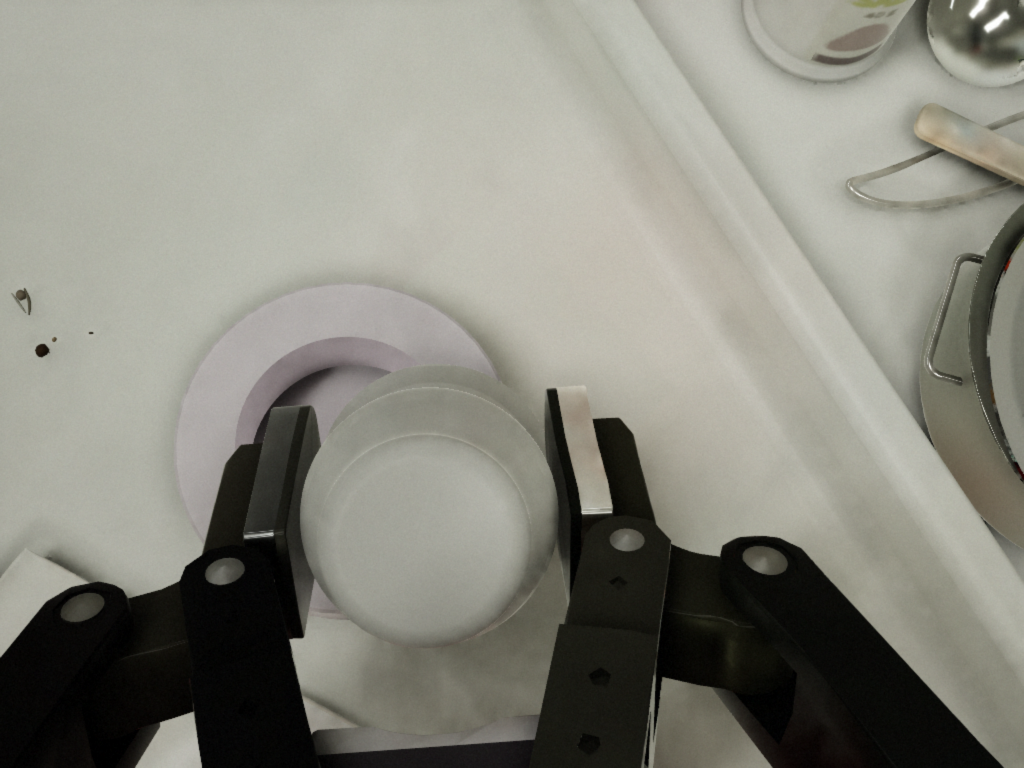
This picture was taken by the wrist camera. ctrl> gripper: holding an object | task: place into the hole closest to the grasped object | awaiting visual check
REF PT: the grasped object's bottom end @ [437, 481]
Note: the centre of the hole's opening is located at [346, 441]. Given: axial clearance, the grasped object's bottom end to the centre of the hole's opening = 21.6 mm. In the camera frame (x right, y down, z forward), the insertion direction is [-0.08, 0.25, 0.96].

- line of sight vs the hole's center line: 12.4°
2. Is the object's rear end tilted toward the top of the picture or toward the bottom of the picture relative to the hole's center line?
down
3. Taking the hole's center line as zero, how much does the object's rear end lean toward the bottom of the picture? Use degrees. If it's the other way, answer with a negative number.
16.5
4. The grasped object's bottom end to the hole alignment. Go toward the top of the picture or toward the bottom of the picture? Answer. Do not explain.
up
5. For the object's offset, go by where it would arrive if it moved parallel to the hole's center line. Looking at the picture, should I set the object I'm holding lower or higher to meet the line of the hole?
higher
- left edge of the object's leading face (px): [318, 479]
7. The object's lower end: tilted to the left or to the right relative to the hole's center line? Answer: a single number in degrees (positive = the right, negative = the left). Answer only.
2.0
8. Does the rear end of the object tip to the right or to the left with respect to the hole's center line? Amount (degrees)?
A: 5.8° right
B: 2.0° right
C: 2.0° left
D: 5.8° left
C
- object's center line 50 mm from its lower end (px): [428, 522]
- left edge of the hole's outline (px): [235, 439]
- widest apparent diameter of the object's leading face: 237 px
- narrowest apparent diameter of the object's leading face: 234 px
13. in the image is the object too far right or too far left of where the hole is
too far right
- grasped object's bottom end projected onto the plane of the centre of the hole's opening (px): [435, 499]
